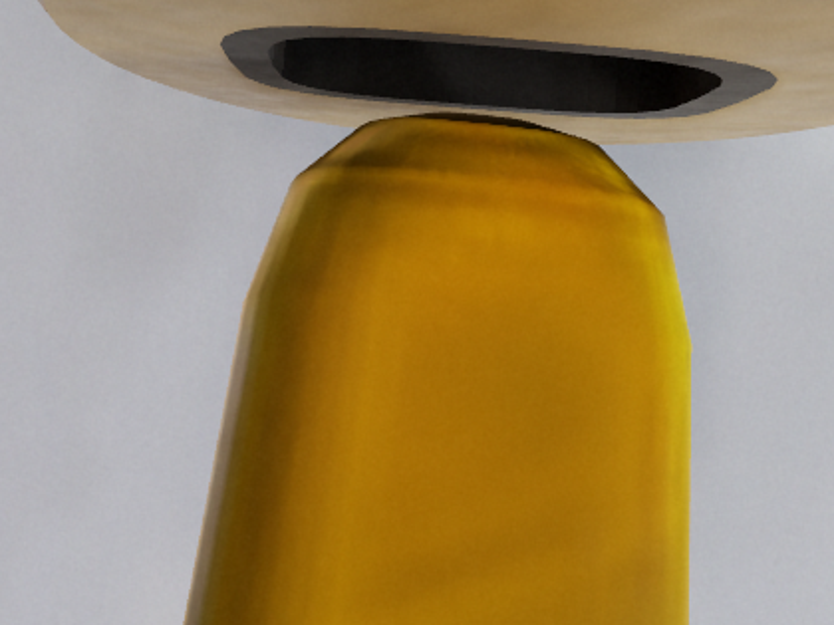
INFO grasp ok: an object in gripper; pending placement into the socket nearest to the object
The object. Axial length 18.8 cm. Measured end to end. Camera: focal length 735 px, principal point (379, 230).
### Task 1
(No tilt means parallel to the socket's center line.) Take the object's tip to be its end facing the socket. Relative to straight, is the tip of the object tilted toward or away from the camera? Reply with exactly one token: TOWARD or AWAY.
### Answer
AWAY

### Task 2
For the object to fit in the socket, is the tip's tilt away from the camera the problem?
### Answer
Yes

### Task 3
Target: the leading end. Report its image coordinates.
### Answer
(480, 127)

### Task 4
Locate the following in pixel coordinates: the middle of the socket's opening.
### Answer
(484, 80)

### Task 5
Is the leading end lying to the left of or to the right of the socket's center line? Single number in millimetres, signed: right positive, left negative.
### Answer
0.0

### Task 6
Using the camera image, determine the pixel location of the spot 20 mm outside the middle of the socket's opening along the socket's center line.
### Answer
(461, 358)

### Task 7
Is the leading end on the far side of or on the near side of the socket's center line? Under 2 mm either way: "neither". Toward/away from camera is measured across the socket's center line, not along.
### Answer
neither

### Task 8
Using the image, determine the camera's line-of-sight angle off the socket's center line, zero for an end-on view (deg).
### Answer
77

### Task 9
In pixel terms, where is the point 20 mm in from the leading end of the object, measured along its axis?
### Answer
(455, 411)

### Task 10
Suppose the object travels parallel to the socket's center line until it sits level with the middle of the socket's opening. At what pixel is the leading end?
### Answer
(484, 81)
